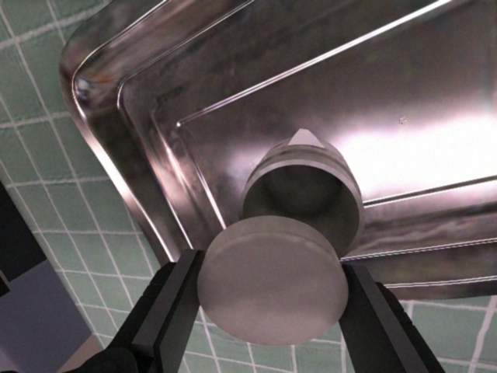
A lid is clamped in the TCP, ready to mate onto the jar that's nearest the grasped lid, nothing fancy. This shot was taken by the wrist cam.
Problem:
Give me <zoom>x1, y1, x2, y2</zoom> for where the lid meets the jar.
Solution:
<zoom>190, 103, 460, 373</zoom>
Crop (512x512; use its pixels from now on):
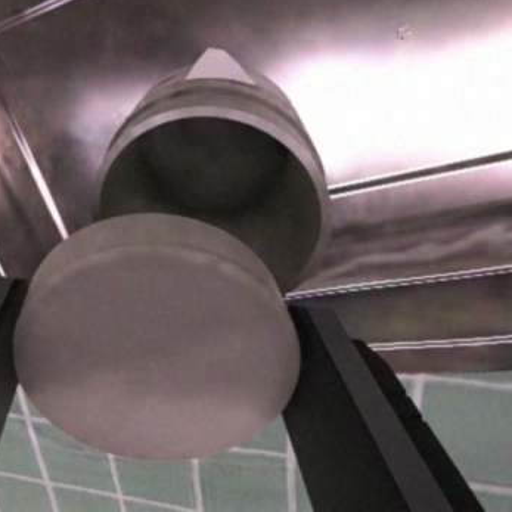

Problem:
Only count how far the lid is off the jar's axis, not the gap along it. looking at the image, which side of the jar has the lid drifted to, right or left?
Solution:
left

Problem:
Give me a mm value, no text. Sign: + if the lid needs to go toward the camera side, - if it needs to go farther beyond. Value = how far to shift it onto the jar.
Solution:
23.7

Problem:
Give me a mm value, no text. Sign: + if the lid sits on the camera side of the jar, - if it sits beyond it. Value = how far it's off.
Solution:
-23.7

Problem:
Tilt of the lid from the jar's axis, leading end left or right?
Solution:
Left

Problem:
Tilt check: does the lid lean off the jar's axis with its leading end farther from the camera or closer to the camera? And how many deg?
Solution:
Farther, 1°
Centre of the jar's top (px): [202, 220]
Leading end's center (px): [151, 323]
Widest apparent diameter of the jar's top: 241 px
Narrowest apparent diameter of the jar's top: 204 px
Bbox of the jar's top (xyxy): [92, 107, 332, 314]
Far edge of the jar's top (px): [184, 310]
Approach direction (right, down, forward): [0.26, -0.37, 0.89]
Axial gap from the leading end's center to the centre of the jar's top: 5.7 mm
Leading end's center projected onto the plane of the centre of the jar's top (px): [155, 304]
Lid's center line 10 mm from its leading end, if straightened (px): [142, 361]
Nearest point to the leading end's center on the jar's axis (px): [201, 235]
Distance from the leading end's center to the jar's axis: 24.5 mm
